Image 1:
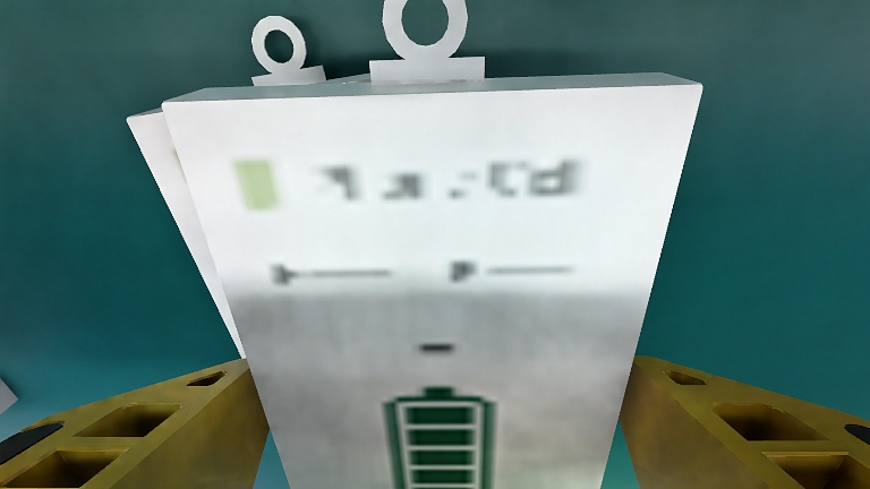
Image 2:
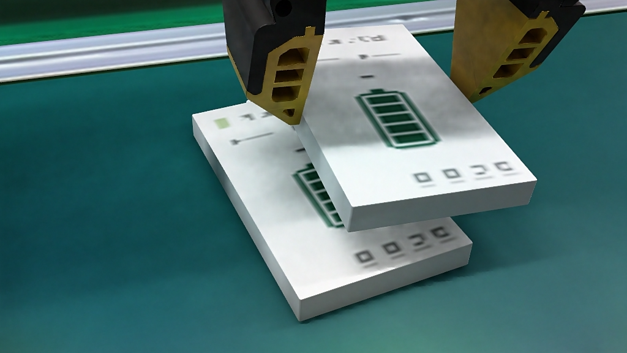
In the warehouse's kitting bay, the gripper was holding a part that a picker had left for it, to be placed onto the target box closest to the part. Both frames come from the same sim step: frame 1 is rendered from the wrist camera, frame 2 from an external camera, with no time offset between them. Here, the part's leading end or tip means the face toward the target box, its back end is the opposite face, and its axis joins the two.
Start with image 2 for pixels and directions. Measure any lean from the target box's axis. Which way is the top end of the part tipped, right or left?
It's tipped right.
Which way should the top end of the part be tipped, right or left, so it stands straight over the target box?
It should be tipped left.
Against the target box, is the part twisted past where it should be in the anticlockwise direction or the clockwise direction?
clockwise
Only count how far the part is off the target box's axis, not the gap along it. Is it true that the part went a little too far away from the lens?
Yes
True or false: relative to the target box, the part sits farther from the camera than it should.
True
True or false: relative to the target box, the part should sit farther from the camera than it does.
False
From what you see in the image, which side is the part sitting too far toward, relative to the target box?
The right
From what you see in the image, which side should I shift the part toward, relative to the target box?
The left
